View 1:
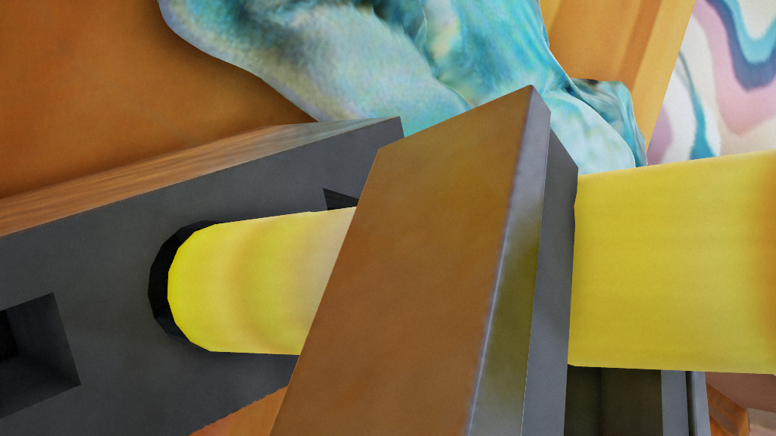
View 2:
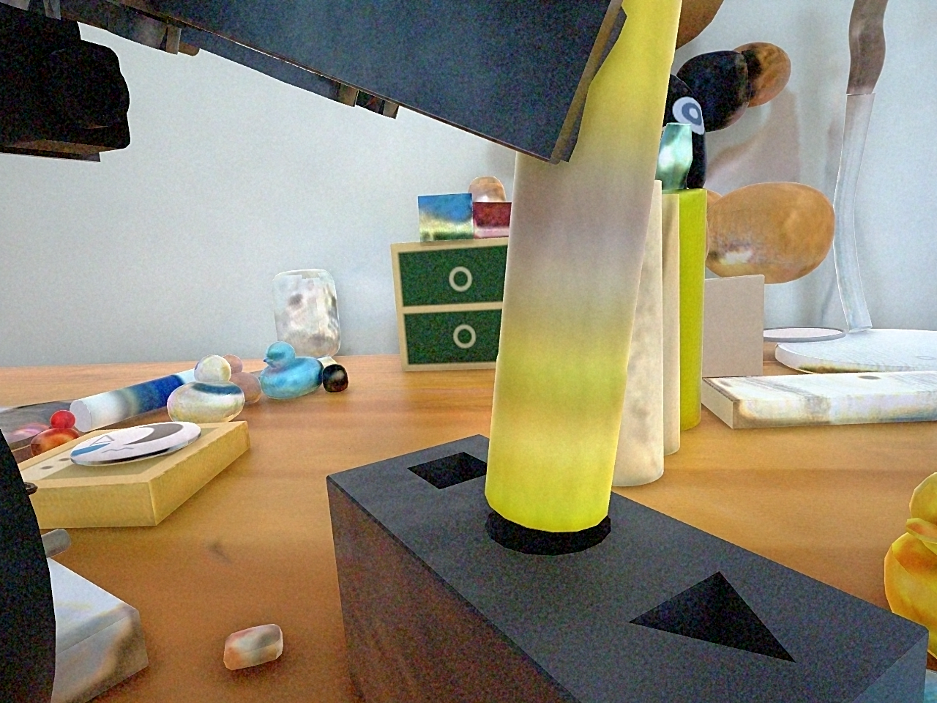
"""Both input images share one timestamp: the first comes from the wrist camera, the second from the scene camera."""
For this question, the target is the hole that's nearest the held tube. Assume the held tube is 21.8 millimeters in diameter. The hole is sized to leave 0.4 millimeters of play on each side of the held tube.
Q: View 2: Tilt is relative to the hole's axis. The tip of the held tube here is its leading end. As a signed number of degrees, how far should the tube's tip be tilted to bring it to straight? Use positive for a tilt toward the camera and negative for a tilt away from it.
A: +3°

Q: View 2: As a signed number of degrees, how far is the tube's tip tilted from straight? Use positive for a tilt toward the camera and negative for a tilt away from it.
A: -3°

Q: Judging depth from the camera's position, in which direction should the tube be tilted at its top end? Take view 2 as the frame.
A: Away from the camera's position

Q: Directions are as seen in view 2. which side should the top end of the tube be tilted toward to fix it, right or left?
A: left

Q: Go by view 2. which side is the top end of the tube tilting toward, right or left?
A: right
